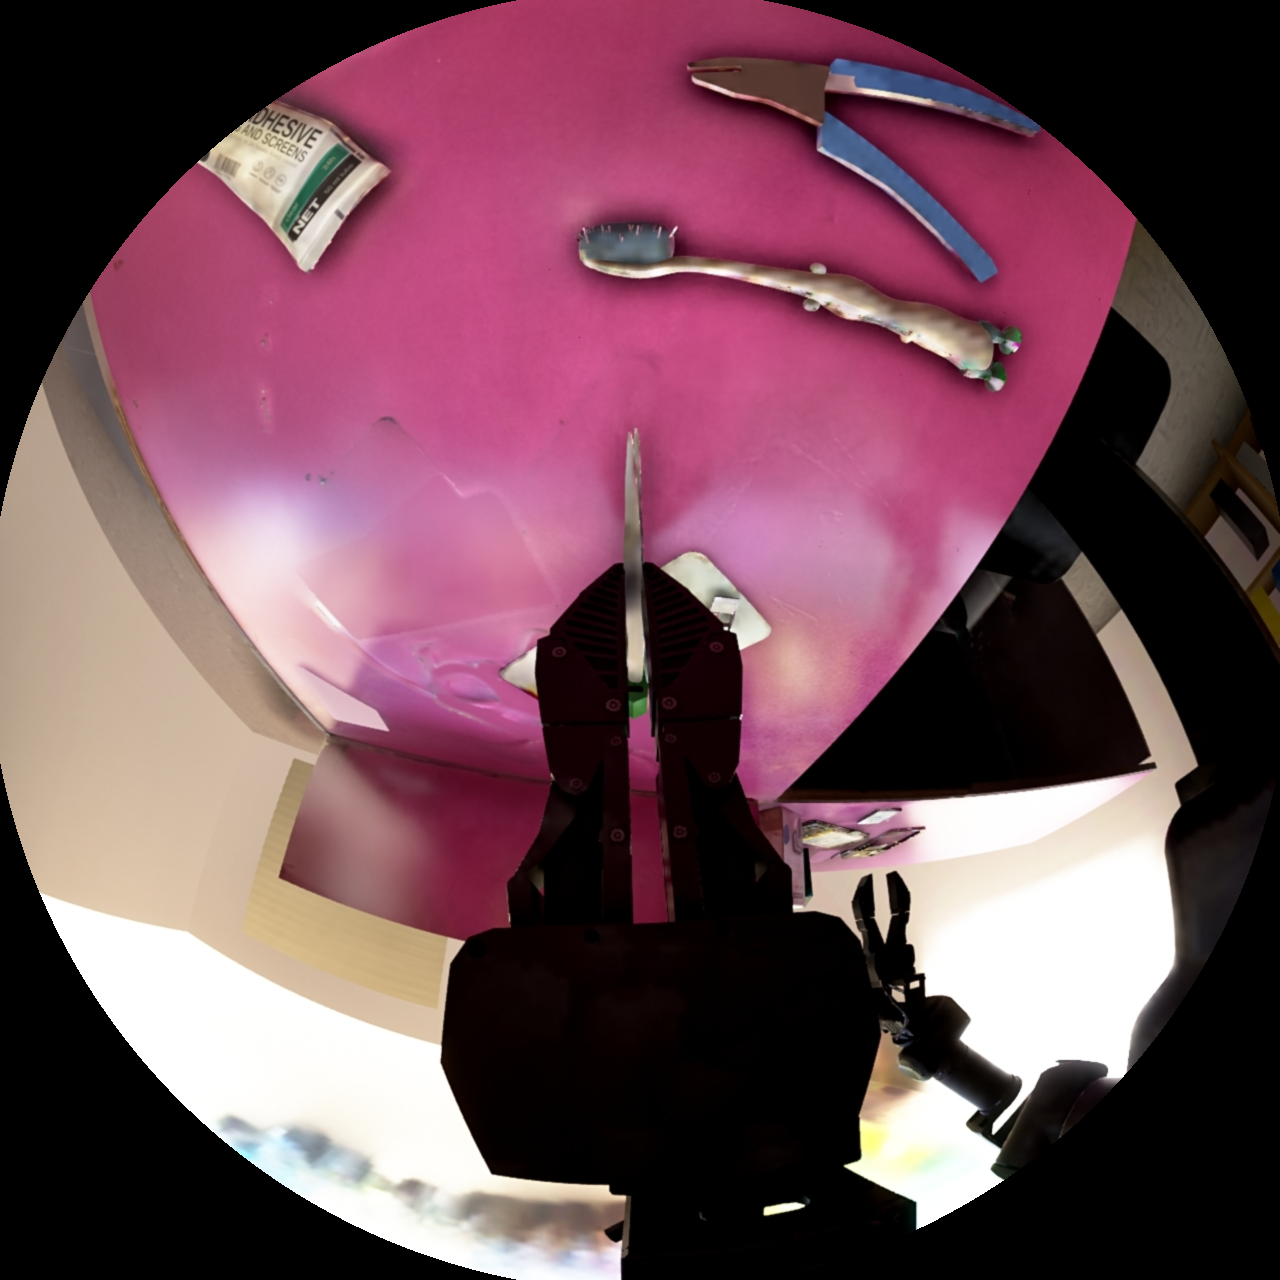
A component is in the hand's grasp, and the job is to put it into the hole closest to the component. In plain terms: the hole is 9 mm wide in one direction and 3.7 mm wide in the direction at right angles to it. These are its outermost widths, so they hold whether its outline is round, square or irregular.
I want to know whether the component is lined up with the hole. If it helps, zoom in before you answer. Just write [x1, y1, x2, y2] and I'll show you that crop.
[580, 630, 680, 730]
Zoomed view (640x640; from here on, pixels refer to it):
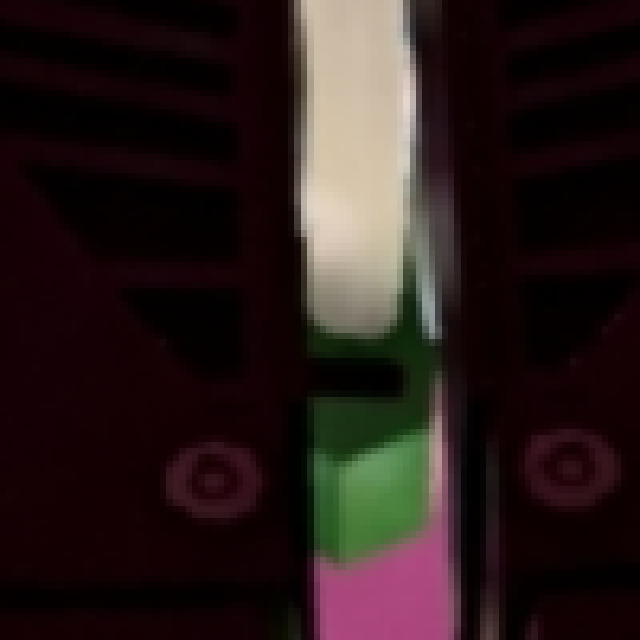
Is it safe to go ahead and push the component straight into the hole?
No. Roll the component 4 degrees counterclockwise, as seen from its back end. Move the component 1 mm left and 4 mm toward the camera. Then push it straight in.
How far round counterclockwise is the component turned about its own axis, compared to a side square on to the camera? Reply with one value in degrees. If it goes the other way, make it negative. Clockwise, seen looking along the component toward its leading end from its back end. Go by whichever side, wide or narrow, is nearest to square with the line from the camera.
-8
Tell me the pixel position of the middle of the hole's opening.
x=347, y=377
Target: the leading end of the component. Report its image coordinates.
x=353, y=325
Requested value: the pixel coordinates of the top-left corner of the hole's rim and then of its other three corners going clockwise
x=293, y=355, x=403, y=361, x=401, y=399, x=290, y=393
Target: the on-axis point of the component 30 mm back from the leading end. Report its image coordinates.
x=352, y=95
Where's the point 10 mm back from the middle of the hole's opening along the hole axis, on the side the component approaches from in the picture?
x=346, y=307
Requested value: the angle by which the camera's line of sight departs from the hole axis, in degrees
33 degrees
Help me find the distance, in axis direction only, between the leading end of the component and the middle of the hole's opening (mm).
1 mm
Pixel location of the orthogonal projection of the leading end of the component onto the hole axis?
x=347, y=367
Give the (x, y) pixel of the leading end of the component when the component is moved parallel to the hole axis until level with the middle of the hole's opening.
x=353, y=336
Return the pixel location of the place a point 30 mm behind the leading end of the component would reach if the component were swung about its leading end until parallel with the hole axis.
x=352, y=95
